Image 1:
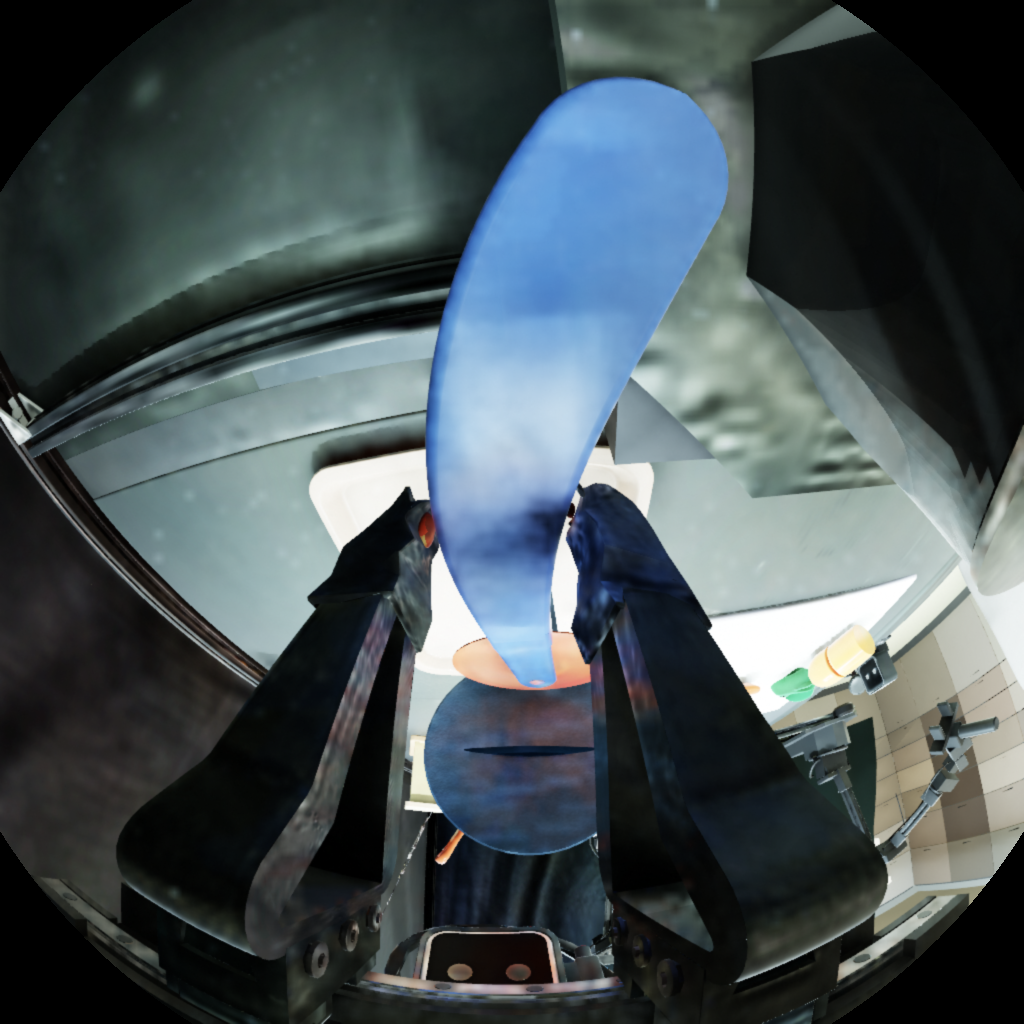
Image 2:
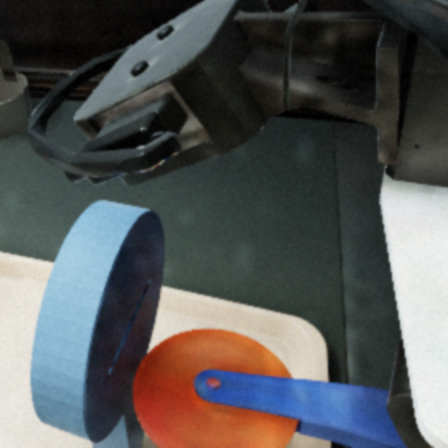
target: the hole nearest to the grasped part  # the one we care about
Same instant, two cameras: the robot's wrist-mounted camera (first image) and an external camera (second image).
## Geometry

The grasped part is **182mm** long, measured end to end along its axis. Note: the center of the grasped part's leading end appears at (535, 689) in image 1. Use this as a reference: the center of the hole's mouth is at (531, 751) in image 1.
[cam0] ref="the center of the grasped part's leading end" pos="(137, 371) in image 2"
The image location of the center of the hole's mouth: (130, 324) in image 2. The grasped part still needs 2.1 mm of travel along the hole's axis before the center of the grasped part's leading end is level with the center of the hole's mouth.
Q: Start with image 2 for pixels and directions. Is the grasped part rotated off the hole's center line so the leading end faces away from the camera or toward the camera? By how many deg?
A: 2° away

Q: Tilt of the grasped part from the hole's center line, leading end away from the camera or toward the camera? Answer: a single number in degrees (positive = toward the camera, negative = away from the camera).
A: -2

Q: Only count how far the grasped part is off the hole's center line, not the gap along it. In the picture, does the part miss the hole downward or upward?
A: It misses downward in the picture.

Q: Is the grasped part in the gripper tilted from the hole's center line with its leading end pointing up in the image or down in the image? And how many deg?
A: 1° down

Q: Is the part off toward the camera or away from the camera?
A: away from the camera
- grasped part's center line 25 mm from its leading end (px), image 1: (536, 669)
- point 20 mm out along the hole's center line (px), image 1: (531, 741)
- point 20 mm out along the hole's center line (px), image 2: (183, 339)
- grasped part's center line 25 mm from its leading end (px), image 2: (200, 390)
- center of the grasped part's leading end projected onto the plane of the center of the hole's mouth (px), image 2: (132, 369)
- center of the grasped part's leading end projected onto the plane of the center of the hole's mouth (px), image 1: (535, 690)

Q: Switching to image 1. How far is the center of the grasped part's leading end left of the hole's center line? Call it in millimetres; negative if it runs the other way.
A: -2
